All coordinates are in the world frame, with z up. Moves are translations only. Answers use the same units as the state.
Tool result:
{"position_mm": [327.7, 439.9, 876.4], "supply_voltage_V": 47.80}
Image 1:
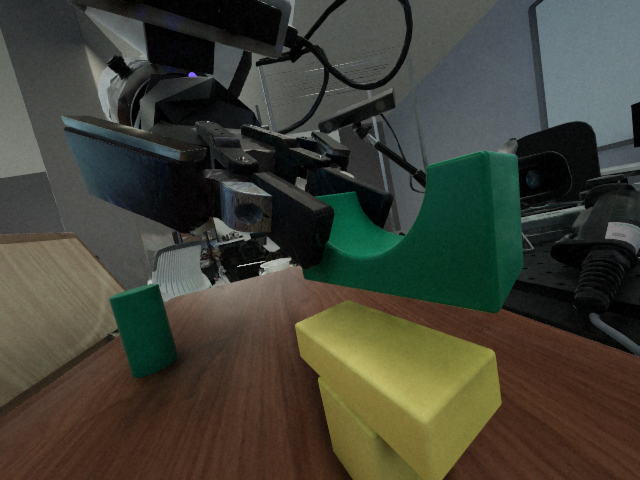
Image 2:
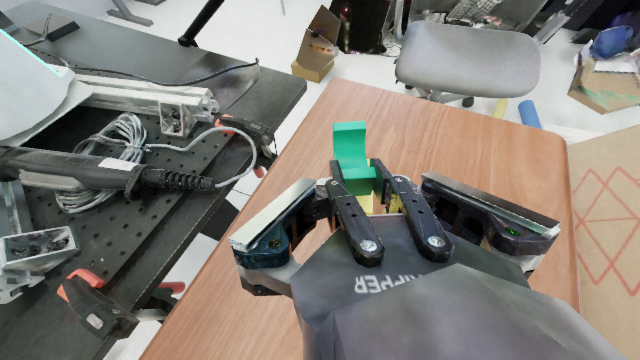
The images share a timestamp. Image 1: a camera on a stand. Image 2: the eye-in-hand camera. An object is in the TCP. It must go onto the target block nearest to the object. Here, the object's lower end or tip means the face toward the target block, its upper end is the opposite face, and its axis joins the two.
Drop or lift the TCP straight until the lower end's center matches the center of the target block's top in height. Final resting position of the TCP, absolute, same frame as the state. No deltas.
[327.7, 439.9, 859.2]

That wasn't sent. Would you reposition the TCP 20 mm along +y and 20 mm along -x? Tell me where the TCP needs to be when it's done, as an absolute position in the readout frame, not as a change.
[307.7, 459.9, 876.4]
